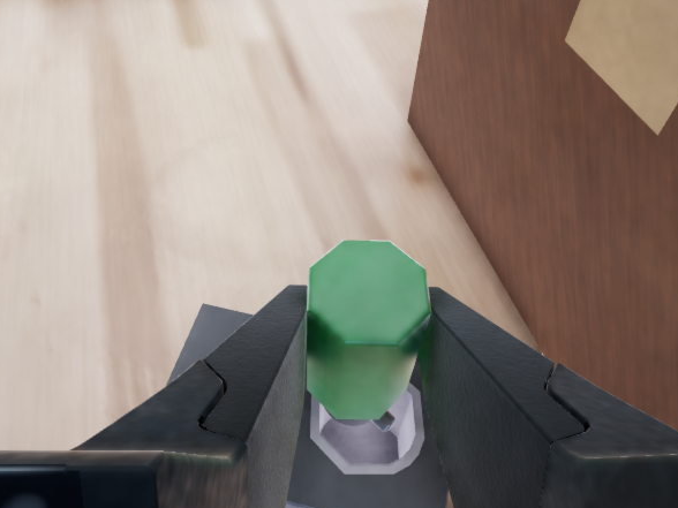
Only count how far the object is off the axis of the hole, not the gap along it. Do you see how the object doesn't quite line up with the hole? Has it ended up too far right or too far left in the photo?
It's ended up too far left.
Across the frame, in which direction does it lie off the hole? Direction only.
left
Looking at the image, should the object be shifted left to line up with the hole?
No
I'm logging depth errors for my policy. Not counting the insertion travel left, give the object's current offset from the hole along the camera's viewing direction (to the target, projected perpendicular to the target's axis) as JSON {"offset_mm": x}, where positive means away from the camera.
{"offset_mm": 3}
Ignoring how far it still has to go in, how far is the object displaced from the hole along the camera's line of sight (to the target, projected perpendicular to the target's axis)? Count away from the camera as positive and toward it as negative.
+3 mm
